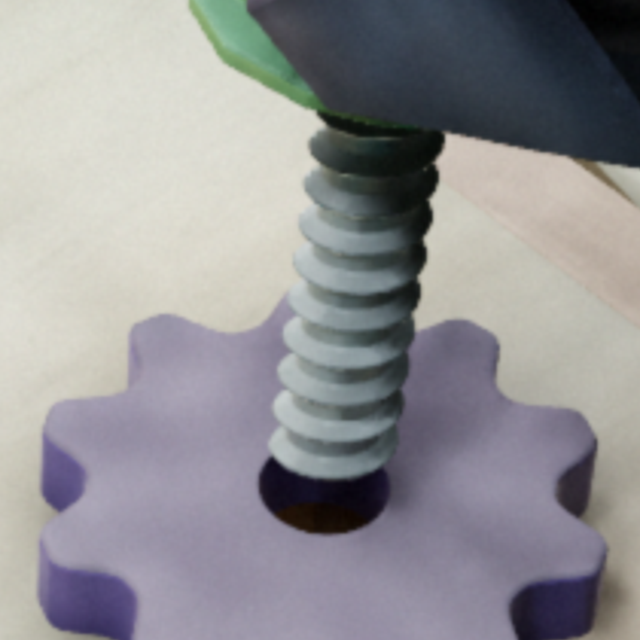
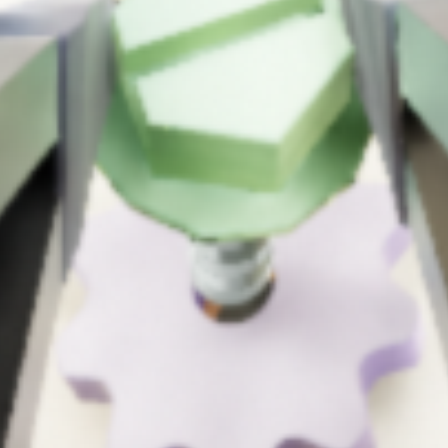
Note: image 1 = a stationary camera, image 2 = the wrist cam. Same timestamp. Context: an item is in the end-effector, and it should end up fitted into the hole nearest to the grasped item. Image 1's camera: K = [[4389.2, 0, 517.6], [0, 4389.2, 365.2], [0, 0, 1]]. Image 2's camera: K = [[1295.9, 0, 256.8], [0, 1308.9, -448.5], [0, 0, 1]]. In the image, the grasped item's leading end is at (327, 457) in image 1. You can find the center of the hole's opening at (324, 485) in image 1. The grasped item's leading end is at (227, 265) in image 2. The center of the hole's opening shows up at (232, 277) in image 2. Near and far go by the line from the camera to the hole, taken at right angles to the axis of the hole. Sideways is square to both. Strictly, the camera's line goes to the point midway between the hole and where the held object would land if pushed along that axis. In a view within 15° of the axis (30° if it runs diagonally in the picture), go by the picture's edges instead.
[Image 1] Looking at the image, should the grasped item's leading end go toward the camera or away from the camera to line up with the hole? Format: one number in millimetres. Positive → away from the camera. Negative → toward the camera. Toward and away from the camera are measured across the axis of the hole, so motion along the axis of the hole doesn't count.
0.0

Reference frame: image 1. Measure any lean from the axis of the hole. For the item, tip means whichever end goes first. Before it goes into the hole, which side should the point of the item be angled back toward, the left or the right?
It should be angled back toward the right.

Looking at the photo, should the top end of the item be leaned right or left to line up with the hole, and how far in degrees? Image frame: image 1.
Left, 3°

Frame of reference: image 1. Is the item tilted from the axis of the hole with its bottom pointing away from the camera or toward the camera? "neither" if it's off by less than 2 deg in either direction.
Toward

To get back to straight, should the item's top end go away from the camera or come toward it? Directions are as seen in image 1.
Toward
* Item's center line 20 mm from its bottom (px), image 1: (353, 274)
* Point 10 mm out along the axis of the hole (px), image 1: (330, 409)
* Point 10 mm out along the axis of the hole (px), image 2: (218, 244)
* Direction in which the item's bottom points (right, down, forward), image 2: [-0.01, 0.79, 0.61]
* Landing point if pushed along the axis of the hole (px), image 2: (232, 277)
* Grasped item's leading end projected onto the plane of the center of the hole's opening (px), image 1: (324, 485)
